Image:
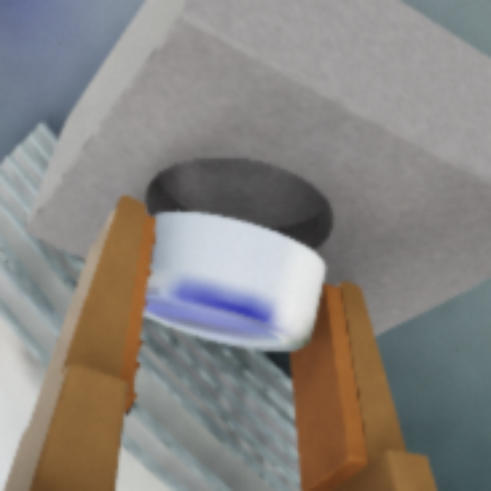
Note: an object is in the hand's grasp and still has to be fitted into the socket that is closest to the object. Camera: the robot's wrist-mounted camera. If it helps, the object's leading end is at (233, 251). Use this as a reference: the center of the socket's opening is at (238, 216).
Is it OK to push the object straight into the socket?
No. Swing the object's tail end 5 deg to the right and 13 deg toward the viewer, pivoting on its leading end. Then push it straight in.

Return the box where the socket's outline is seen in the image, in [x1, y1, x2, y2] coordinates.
[145, 157, 333, 263]

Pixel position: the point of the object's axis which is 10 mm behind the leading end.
(219, 306)

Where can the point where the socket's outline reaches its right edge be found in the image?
(332, 230)

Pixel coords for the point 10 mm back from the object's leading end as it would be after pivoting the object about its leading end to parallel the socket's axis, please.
(225, 303)

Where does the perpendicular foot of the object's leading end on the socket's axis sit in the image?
(232, 250)

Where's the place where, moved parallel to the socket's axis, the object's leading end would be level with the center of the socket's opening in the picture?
(239, 217)
